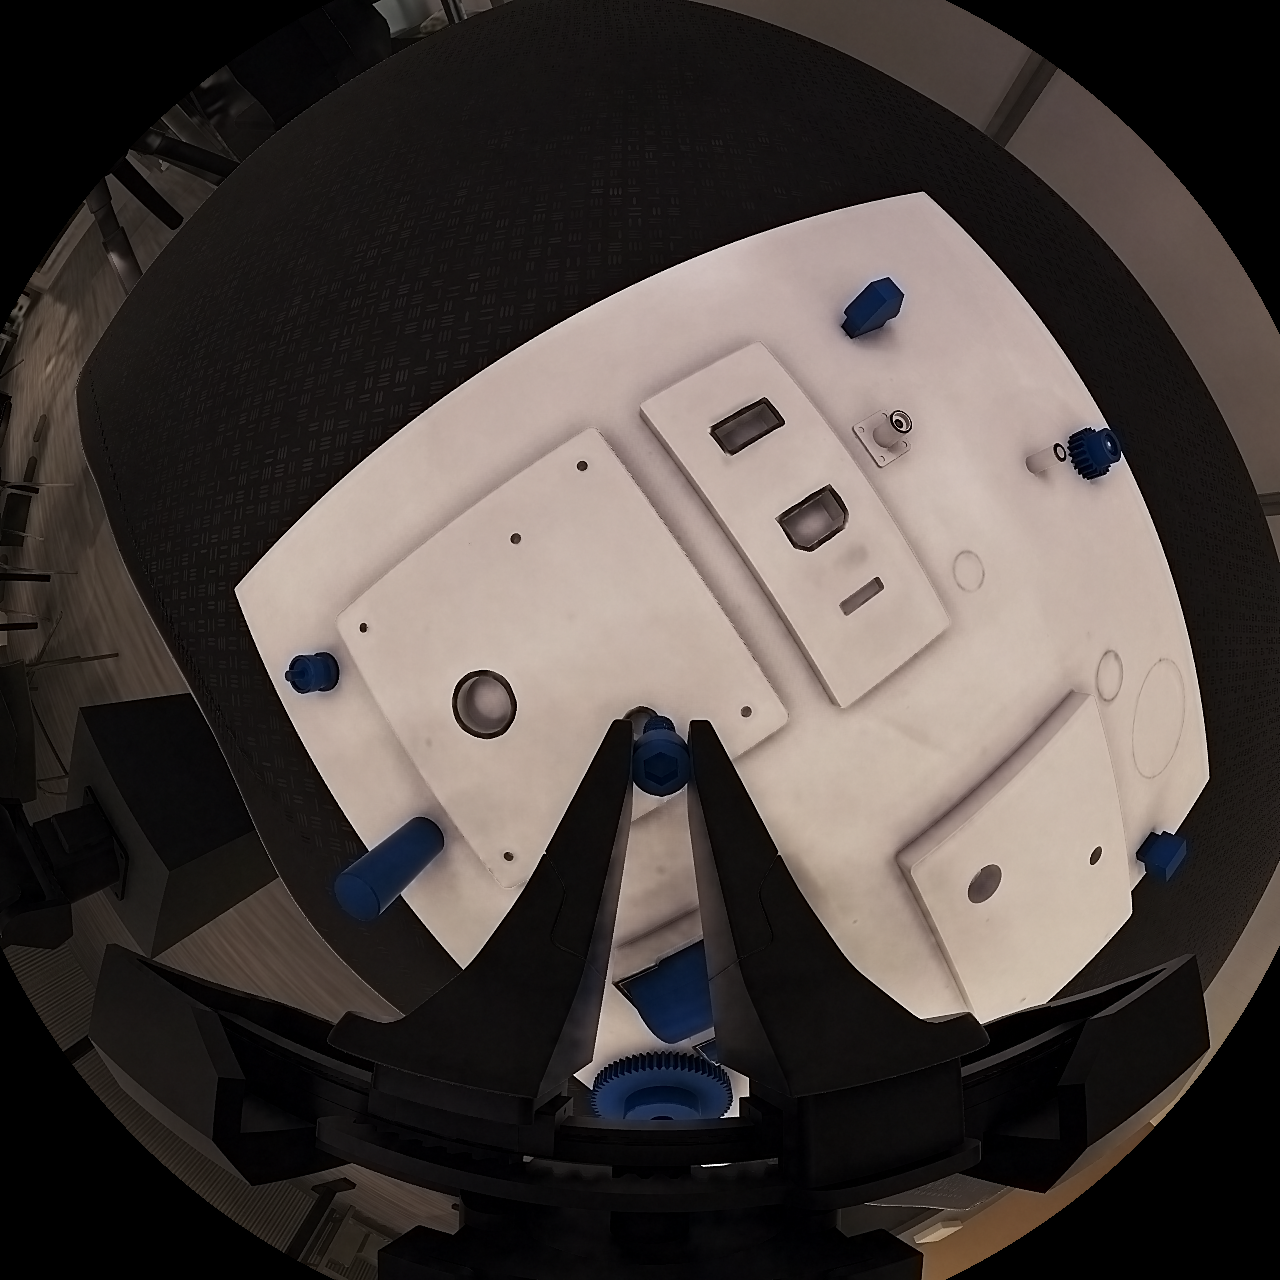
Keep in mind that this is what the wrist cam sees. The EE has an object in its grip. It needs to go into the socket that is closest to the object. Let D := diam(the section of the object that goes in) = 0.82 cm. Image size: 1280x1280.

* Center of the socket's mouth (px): x=641, y=727
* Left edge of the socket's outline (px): x=626, y=727
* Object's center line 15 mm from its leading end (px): x=660, y=748
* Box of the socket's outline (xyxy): [626, 712, 656, 741]
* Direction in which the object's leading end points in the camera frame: [0.03, -0.11, 0.99]
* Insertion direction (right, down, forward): [0.03, -0.01, 1.00]
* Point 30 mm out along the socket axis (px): x=638, y=751
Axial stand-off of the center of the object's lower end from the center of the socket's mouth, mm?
Can't tell exactly from nearly end-on: about 6 to 22 mm. A look from the side would settle it.
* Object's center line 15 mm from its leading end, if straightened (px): x=659, y=743
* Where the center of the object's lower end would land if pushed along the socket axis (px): x=658, y=717
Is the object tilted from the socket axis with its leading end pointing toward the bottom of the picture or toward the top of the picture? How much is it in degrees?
Up, 5°
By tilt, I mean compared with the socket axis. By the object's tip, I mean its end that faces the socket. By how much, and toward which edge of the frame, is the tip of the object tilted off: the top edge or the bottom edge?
5° toward the top edge
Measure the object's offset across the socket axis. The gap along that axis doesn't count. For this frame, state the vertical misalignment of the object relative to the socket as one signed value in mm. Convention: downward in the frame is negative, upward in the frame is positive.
+2.9 mm
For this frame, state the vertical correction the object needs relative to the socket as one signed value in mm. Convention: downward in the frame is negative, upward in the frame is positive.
-2.9 mm
